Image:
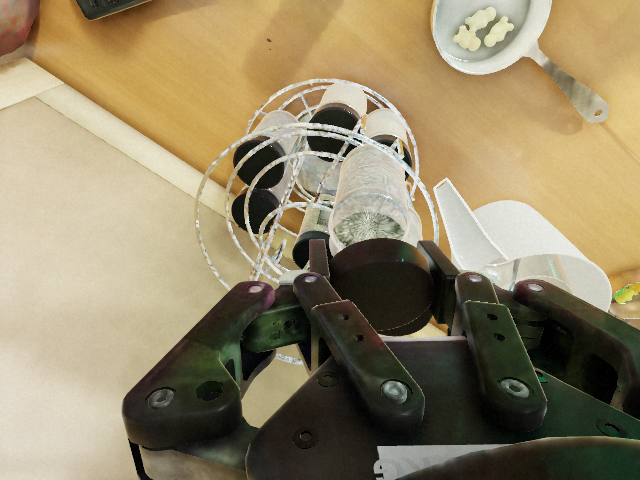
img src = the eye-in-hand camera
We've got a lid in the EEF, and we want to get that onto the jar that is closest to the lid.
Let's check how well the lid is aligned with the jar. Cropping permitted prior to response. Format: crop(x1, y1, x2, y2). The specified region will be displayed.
crop(240, 110, 510, 380)
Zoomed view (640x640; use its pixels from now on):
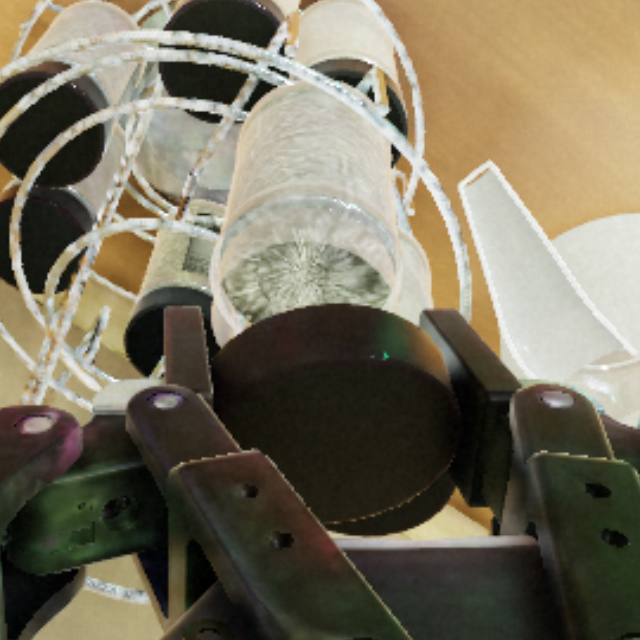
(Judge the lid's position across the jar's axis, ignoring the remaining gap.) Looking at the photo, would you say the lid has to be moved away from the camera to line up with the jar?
Yes
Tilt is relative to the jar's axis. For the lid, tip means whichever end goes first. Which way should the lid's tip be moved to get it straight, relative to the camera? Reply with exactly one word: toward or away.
away
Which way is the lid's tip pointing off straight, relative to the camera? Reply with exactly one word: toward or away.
toward
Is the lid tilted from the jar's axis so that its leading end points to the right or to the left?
left
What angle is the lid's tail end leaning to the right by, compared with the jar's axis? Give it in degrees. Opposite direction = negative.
9
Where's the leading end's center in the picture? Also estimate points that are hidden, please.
(321, 394)
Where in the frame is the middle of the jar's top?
(305, 284)
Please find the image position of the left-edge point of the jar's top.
(209, 280)
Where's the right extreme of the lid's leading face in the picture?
(444, 387)
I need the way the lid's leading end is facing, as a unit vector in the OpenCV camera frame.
[-0.03, -0.66, 0.75]
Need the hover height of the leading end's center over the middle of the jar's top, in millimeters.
44.8
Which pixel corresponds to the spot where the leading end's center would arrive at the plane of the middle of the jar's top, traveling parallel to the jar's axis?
(324, 264)
